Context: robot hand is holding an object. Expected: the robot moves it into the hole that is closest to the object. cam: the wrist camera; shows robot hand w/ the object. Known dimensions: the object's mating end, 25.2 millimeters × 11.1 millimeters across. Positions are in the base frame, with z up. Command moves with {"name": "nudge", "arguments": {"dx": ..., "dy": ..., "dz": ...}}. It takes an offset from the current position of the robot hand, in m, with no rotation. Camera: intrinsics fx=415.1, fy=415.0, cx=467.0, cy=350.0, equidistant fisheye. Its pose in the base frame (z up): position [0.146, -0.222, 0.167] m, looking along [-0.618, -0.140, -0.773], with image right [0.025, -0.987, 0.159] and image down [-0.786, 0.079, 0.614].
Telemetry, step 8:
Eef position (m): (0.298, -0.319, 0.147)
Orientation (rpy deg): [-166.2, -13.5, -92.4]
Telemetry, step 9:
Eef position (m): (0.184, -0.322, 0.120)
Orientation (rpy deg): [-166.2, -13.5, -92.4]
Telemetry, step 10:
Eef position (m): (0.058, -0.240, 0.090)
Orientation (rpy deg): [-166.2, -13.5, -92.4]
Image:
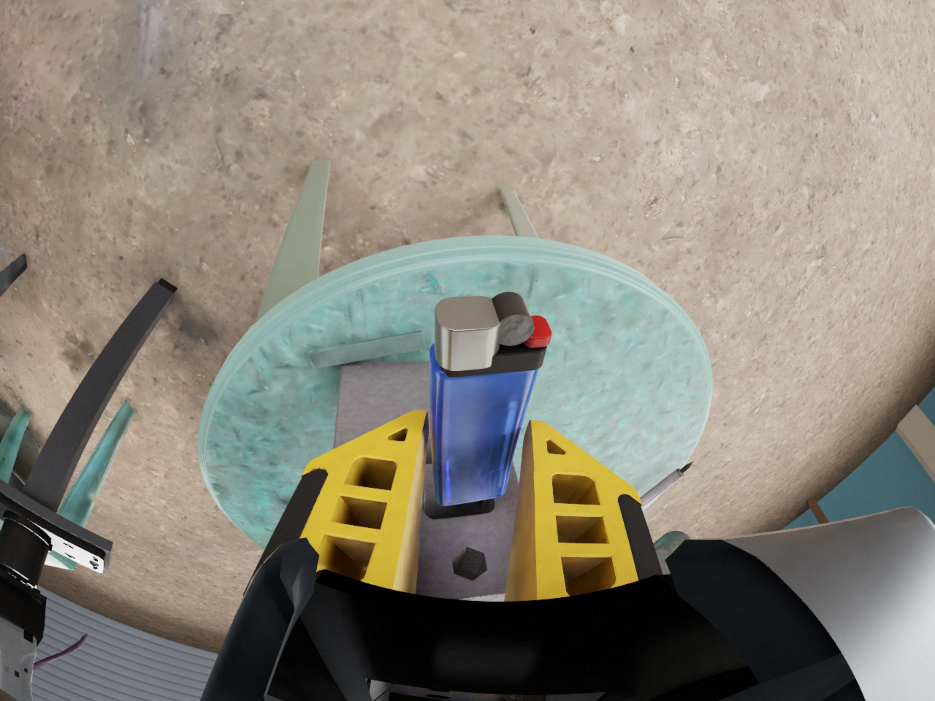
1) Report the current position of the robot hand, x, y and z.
(0.058, -0.240, 0.090)
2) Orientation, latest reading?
[-166.2, -13.5, -92.4]
